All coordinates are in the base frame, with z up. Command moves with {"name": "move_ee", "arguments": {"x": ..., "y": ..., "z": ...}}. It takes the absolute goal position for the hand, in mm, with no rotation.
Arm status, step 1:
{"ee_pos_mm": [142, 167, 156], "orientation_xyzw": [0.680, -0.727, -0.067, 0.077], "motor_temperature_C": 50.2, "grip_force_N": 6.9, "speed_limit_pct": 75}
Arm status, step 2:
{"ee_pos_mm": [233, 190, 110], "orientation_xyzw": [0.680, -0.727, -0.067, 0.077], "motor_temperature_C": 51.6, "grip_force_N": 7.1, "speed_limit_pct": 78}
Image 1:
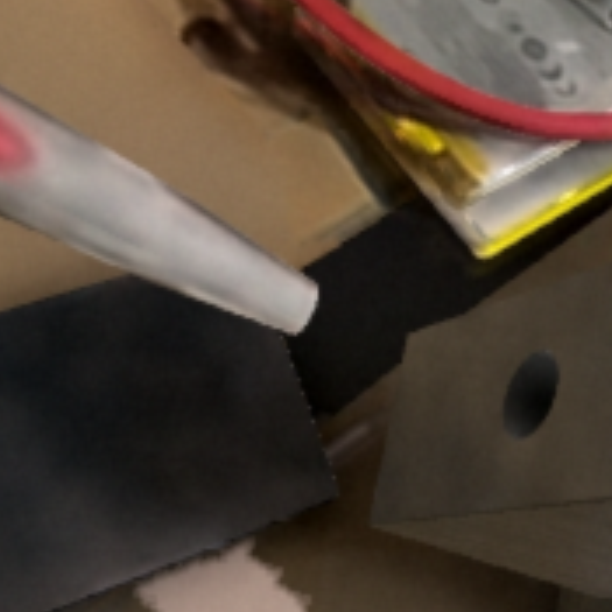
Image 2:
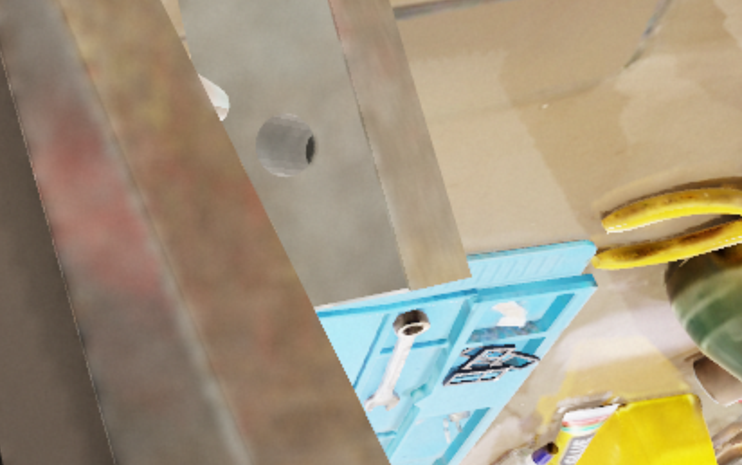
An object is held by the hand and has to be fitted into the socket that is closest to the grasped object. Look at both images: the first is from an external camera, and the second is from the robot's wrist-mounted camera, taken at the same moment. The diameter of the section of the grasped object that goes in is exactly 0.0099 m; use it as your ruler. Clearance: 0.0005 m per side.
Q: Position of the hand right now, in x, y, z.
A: [233, 190, 110]

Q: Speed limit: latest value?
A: 78%

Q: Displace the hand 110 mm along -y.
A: {"name": "move_ee", "arguments": {"x": 233, "y": 80, "z": 110}}
